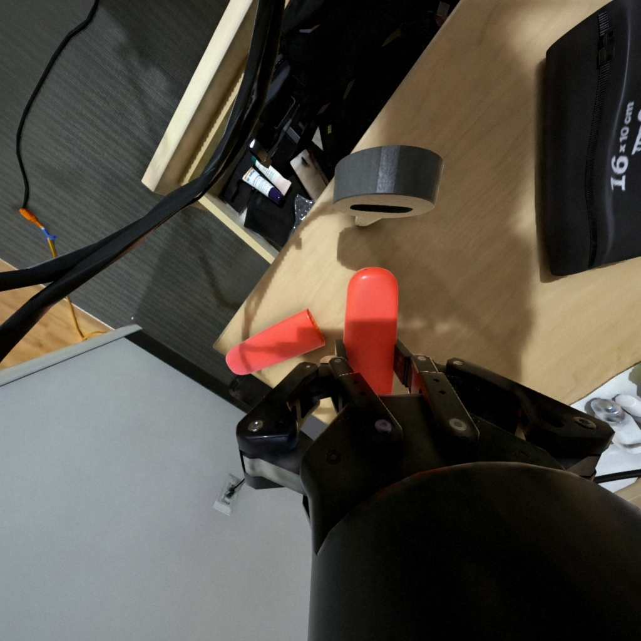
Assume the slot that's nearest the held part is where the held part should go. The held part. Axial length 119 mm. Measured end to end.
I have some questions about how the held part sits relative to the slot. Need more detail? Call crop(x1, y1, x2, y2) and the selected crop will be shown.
crop(250, 170, 490, 410)
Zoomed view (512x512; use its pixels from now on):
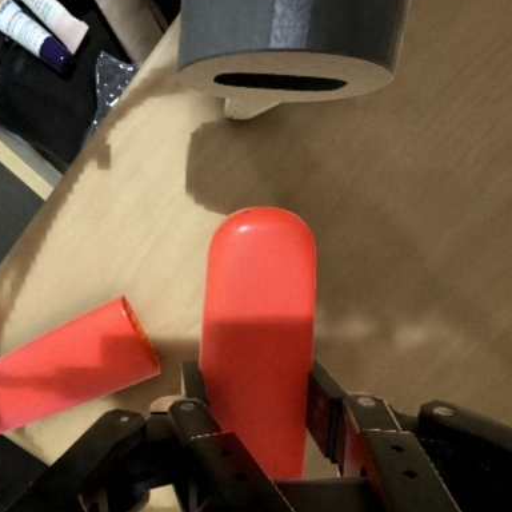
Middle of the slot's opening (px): [278, 82]
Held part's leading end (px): [262, 206]
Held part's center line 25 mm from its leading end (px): [258, 281]
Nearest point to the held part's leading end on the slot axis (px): [260, 208]

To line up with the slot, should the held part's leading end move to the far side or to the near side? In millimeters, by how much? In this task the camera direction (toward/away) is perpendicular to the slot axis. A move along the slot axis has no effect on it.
Near side, 12.4 mm

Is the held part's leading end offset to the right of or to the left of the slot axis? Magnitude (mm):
Right, 0.5 mm

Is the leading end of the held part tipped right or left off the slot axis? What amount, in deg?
Left, 5 degrees

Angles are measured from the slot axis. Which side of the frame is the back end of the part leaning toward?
Right
